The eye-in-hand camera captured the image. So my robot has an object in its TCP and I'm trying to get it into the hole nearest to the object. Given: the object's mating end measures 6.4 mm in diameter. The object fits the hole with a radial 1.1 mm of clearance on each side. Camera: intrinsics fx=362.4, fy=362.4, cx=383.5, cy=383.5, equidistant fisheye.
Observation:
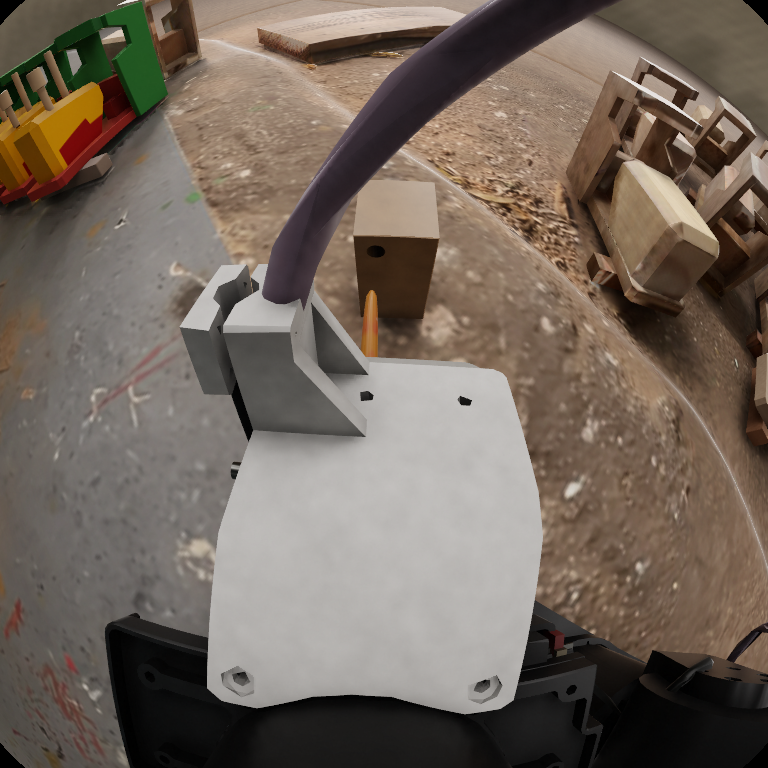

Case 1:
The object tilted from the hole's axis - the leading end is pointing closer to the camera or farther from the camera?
Closer
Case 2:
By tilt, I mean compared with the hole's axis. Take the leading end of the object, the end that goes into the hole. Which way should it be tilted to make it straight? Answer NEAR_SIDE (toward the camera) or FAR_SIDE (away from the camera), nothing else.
FAR_SIDE
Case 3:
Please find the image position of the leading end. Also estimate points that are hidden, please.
(371, 291)
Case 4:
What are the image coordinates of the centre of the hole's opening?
(375, 251)
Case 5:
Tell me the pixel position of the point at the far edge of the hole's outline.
(375, 257)
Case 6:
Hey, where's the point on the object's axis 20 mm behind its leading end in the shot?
(369, 334)
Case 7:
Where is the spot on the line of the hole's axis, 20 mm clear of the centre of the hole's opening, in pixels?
(373, 286)
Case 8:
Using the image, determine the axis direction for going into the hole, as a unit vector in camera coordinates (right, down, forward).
[0.03, -0.94, 0.35]
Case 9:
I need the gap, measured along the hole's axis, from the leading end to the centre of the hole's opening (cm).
2.12 cm
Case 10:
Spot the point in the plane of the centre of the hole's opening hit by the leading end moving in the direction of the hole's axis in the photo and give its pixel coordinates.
(374, 254)
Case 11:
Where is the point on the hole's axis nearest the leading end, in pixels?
(373, 288)
